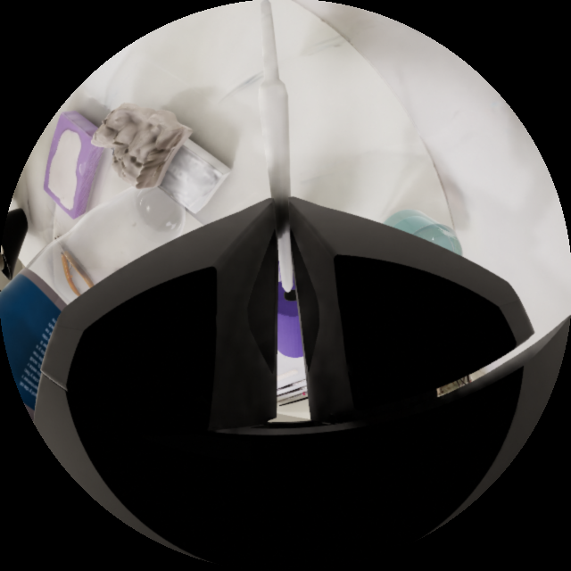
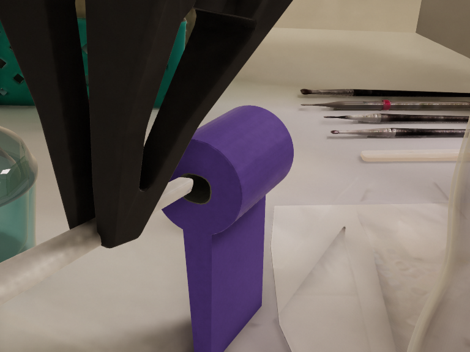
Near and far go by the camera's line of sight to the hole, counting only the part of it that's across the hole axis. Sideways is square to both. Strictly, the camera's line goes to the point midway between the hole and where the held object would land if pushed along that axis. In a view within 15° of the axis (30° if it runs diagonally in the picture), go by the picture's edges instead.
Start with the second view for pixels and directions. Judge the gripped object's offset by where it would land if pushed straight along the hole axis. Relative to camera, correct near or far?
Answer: Far

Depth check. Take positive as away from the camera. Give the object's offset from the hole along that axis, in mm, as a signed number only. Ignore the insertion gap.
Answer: -6.9

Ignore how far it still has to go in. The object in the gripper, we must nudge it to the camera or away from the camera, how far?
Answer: Away from the camera, 6.9 mm.

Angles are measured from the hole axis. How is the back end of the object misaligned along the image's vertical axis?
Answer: Tilted up

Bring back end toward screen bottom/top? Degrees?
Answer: Toward screen bottom, 3°

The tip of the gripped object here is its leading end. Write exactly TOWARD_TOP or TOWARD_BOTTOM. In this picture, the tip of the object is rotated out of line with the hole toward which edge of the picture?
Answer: TOWARD_BOTTOM

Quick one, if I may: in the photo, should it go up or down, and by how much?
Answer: Down, 2.6 mm

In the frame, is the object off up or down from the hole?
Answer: up

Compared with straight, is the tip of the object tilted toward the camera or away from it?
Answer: The tip is tilted 3° away from the camera.

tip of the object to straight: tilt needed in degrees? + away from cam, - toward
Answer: -3°

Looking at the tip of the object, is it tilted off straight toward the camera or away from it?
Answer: Away
